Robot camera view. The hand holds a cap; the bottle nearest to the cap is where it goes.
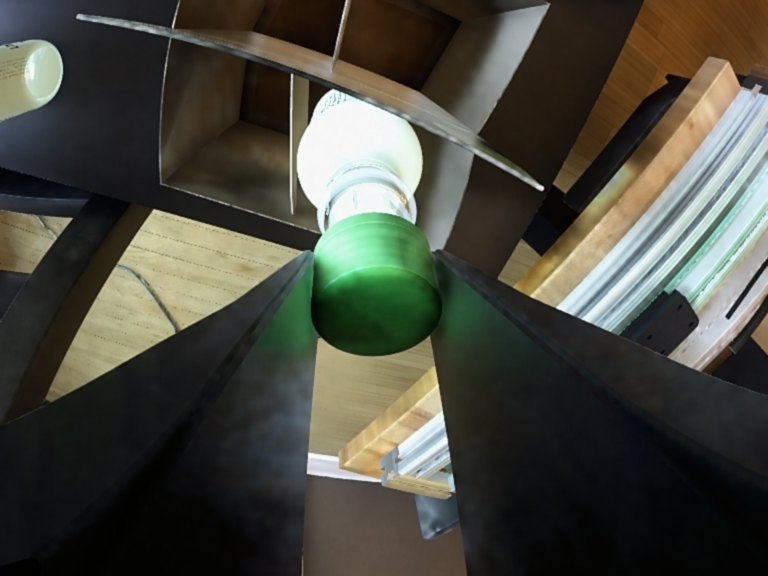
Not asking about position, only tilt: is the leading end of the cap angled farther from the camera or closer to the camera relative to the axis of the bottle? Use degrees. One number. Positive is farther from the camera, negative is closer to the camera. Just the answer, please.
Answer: -9
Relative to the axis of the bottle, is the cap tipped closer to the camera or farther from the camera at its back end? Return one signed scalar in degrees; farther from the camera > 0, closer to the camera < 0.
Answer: 9
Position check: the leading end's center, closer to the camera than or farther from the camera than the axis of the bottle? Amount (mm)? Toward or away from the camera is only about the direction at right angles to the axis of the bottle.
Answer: 1 mm farther
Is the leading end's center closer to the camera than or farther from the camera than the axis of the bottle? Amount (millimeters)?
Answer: 1 mm farther
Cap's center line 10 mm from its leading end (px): [375, 294]
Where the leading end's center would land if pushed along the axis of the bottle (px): [371, 251]
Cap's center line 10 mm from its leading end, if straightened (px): [376, 288]
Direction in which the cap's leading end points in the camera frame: [-0.08, -0.68, 0.73]
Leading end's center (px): [372, 261]
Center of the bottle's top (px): [372, 248]
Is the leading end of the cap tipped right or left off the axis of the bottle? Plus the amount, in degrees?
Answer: 2 degrees right
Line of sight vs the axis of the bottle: 29 degrees
